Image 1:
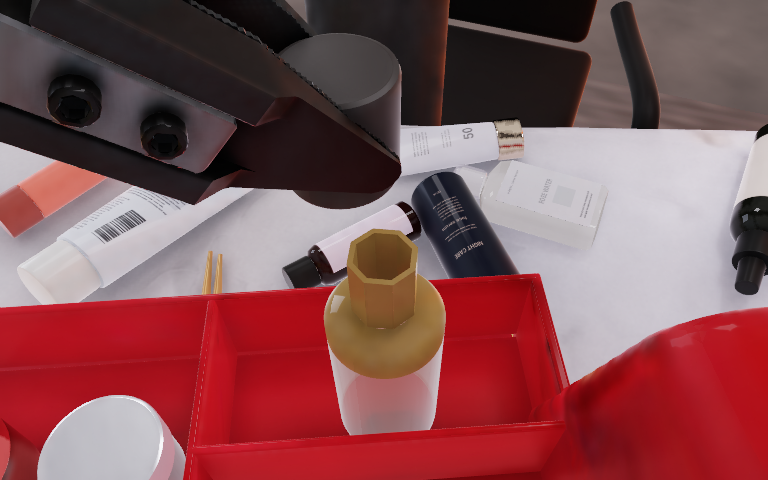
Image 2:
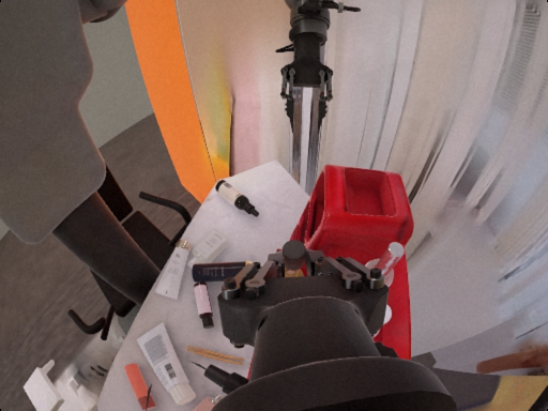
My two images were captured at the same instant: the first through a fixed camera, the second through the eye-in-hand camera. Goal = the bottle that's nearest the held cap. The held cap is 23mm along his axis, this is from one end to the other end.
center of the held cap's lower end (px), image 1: [342, 169]
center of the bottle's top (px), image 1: [382, 255]
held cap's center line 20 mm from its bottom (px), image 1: [335, 82]
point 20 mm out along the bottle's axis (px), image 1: [379, 198]
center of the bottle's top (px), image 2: [290, 268]
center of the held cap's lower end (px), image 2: [293, 261]
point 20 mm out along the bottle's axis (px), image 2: [291, 260]
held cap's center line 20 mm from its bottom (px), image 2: [294, 250]
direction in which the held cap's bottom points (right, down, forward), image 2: [0.06, 0.67, 0.74]
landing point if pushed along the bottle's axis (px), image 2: [293, 274]
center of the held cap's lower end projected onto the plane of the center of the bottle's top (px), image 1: [352, 270]

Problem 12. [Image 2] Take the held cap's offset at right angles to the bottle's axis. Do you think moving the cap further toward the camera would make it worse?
Yes

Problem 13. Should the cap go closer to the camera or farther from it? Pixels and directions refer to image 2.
Farther

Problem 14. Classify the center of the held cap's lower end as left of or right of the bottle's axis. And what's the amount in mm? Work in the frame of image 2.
right, 2.9 mm

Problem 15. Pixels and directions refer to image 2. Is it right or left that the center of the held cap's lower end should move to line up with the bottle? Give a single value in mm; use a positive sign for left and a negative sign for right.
2.9

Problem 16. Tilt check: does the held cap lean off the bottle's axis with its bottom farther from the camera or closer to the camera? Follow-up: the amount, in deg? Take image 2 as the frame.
closer, 1 degree

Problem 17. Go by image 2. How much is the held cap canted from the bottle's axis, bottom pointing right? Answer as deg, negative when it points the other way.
1

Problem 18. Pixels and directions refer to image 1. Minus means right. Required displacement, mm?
-7.1 mm

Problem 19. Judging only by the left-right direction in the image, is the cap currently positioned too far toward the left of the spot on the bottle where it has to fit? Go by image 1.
Yes
